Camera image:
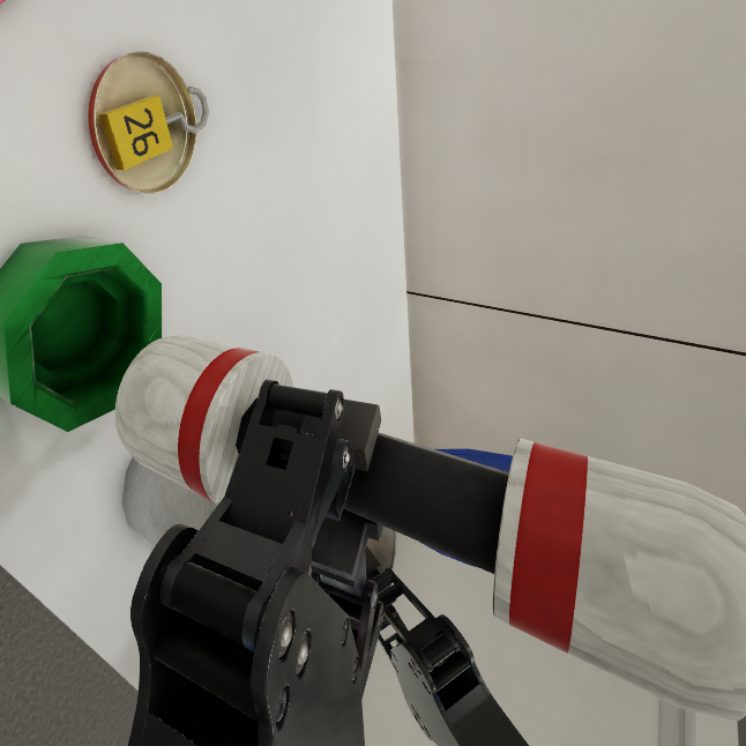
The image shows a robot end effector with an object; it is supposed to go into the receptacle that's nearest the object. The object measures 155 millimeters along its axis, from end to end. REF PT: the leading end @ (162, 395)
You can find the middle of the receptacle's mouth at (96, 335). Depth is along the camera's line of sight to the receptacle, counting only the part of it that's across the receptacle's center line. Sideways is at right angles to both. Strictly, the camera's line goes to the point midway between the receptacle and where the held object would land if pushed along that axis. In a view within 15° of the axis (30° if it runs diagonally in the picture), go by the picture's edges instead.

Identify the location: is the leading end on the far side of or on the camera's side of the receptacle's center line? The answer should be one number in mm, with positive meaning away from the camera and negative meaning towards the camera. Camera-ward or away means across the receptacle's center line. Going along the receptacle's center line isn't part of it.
20
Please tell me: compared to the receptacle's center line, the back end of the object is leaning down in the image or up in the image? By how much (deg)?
4° up
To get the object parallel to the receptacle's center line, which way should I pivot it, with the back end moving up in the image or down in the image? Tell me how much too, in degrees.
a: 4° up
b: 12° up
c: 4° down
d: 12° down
c
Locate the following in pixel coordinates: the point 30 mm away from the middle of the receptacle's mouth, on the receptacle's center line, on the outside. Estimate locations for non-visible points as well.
(143, 355)
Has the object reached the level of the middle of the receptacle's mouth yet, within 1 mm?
No
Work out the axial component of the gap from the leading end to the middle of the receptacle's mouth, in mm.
30
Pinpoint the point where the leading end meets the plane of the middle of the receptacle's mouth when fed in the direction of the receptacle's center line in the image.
(116, 373)
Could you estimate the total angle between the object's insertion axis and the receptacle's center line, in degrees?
4
